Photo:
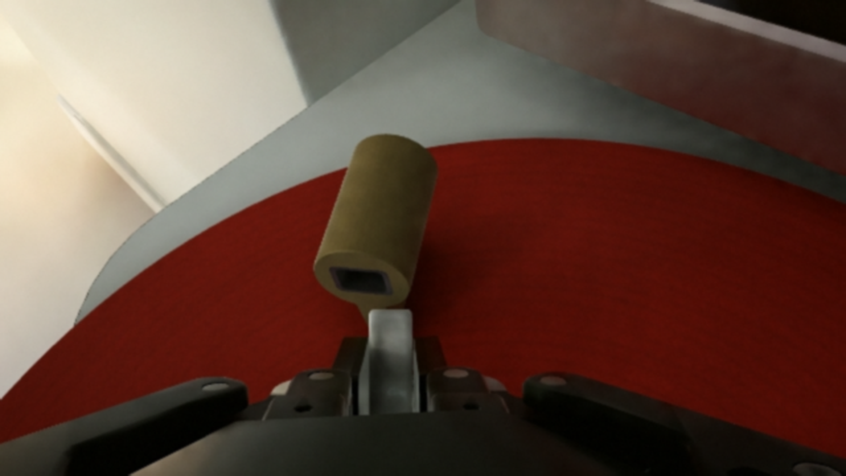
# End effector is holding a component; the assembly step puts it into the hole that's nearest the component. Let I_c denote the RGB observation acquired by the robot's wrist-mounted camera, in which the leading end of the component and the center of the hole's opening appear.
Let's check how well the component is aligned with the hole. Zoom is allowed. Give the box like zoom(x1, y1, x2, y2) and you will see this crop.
zoom(280, 240, 490, 450)
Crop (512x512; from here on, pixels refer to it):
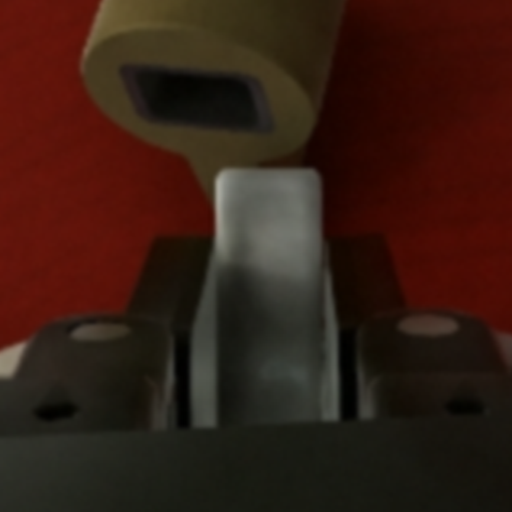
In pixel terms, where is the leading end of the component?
(268, 178)
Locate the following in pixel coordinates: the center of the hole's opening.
(197, 99)
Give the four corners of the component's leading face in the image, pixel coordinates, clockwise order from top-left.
(216, 164), (320, 163), (318, 192), (217, 192)
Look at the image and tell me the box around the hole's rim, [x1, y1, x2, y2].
[131, 69, 262, 128]
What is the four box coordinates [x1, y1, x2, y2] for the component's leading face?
[216, 163, 320, 192]
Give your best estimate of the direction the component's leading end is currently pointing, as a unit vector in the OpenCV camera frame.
[-0.03, -0.87, 0.49]
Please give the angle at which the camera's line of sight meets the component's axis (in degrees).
67
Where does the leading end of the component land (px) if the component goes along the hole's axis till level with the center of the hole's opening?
(274, 154)
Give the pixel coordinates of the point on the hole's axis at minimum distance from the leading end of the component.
(190, 124)
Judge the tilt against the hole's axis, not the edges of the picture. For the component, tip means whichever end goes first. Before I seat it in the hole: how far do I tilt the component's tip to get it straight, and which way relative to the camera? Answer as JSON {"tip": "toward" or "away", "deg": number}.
{"tip": "away", "deg": 5}
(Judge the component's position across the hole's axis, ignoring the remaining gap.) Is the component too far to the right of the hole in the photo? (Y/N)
Y
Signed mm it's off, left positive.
-10.1 mm
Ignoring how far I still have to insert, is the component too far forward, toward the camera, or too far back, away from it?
It's too far back.
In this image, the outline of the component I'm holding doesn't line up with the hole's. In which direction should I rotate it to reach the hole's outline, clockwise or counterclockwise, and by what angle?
Counterclockwise, 11°.
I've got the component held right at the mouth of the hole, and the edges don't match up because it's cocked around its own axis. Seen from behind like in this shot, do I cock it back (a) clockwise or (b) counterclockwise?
b
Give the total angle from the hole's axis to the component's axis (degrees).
14
